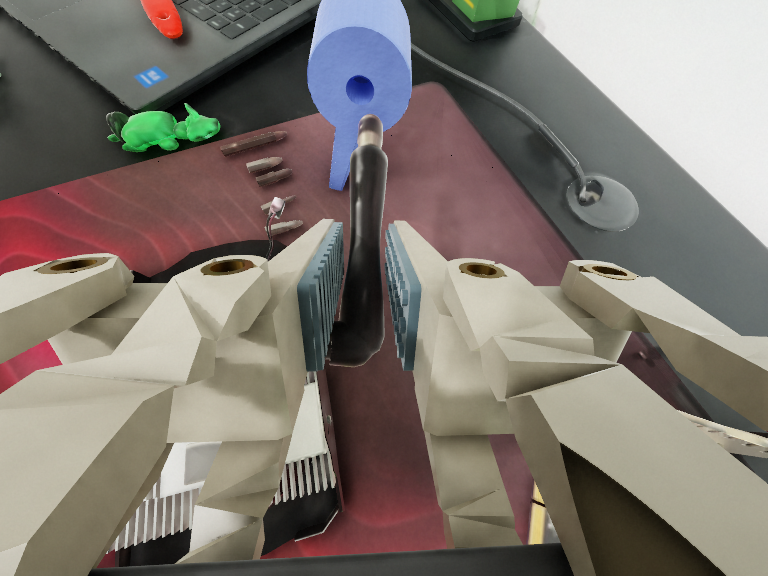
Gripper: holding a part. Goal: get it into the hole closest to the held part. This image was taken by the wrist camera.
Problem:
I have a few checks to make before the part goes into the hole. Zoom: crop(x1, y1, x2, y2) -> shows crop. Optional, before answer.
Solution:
crop(270, 50, 450, 230)
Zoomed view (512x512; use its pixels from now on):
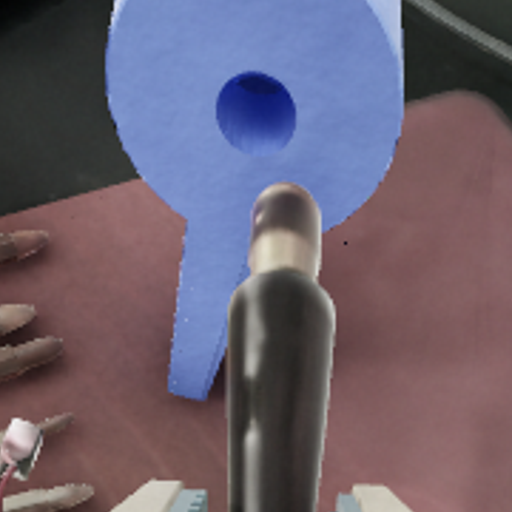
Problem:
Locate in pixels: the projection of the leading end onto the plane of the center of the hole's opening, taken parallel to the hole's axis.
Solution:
(291, 109)
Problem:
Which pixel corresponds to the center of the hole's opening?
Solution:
(256, 116)
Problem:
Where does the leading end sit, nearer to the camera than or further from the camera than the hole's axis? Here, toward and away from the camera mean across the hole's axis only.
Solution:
nearer
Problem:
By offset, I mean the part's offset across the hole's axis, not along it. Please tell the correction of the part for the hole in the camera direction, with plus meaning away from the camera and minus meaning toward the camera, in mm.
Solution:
+2 mm
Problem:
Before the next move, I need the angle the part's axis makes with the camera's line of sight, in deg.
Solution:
36°
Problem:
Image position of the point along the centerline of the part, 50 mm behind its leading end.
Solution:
(271, 460)
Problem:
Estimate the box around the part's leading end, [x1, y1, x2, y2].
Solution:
[254, 177, 319, 238]
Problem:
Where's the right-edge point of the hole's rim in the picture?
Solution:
(296, 121)
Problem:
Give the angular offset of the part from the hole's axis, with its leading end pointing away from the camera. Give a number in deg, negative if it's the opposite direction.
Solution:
1
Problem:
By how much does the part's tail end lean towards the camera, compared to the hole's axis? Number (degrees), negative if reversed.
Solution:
1
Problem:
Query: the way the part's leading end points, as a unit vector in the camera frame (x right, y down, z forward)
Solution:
[0.02, -0.93, 0.38]
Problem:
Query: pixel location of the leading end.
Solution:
(286, 209)
